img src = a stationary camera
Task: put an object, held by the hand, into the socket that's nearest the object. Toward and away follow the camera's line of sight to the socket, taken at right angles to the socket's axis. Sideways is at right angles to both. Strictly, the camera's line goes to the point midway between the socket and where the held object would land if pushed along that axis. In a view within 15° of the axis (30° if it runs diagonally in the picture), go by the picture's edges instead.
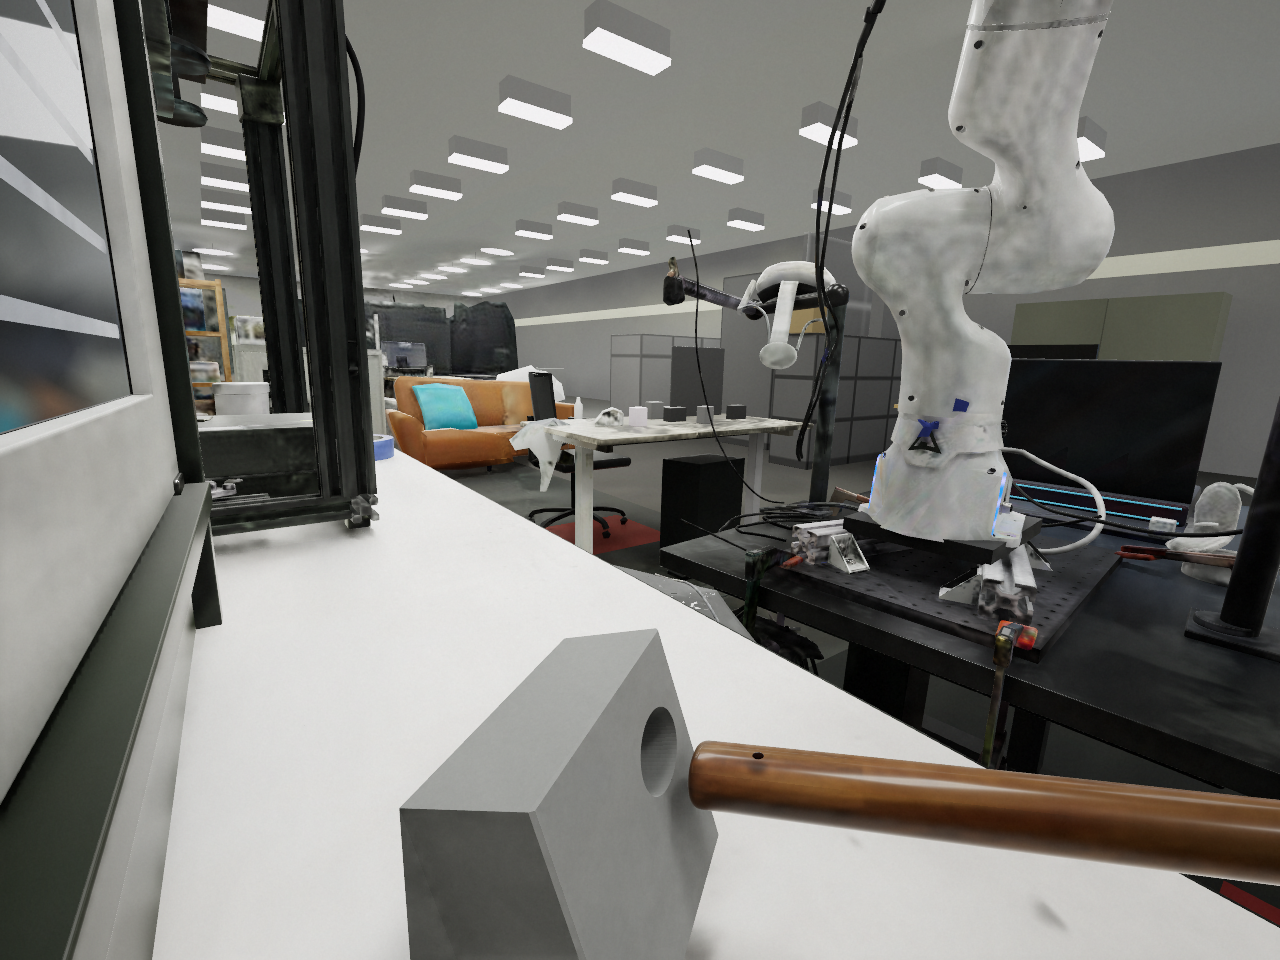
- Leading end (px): [694, 772]
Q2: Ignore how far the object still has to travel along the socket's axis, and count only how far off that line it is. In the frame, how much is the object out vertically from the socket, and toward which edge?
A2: 5 mm, toward the bottom edge
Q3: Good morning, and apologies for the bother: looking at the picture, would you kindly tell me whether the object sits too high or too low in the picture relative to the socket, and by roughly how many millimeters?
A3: Too low, by 5 mm
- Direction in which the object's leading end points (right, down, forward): [-0.92, 0.08, 0.38]
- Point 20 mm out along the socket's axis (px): [743, 748]
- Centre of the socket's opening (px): [659, 749]
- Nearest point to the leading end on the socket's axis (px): [684, 749]
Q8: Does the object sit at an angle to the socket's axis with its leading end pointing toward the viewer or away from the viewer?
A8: Toward
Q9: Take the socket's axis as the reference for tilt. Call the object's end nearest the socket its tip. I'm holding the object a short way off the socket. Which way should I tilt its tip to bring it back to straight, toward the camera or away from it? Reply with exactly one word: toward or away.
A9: away
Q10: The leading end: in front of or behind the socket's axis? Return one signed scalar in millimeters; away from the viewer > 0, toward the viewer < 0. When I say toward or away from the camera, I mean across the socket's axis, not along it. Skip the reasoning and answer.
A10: 5
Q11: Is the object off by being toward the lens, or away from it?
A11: Away from the lens, 5 mm.
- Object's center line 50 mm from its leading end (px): [937, 802]
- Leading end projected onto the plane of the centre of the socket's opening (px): [669, 772]
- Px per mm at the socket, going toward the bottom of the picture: 4.8
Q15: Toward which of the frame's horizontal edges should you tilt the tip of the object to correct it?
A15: Toward the bottom edge
